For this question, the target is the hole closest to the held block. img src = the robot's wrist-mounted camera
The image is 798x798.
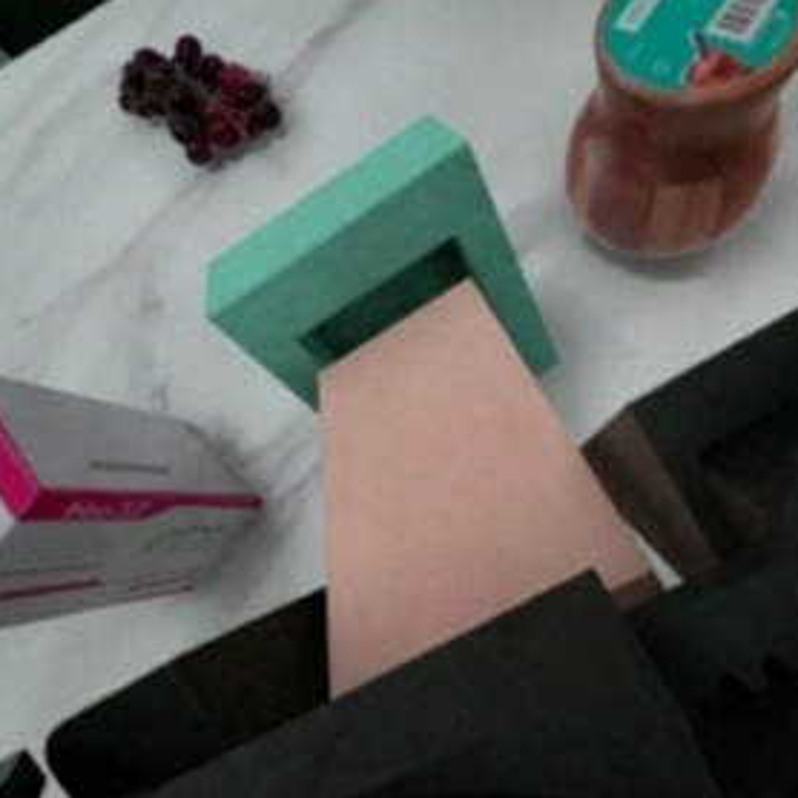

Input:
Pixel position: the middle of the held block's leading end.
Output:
(436, 380)

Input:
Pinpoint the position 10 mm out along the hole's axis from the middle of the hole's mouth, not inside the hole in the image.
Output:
(427, 363)

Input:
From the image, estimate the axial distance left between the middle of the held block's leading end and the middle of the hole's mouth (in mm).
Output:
7 mm

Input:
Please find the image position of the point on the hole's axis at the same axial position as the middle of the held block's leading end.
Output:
(425, 358)

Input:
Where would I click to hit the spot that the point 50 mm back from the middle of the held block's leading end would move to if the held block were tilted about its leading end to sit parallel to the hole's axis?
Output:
(491, 486)

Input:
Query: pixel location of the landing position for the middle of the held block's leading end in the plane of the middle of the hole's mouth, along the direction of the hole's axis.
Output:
(429, 368)

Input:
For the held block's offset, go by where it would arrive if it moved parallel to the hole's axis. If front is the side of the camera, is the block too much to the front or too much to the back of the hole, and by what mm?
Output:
Too much to the back, 12 mm.

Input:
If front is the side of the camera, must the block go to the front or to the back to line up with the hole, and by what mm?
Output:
To the front, 12 mm.

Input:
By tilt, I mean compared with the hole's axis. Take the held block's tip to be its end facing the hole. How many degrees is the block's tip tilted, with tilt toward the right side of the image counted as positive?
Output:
4.9°

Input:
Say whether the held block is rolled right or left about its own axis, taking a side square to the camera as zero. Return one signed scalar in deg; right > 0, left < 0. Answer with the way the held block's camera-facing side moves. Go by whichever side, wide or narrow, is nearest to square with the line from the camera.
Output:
-15.0
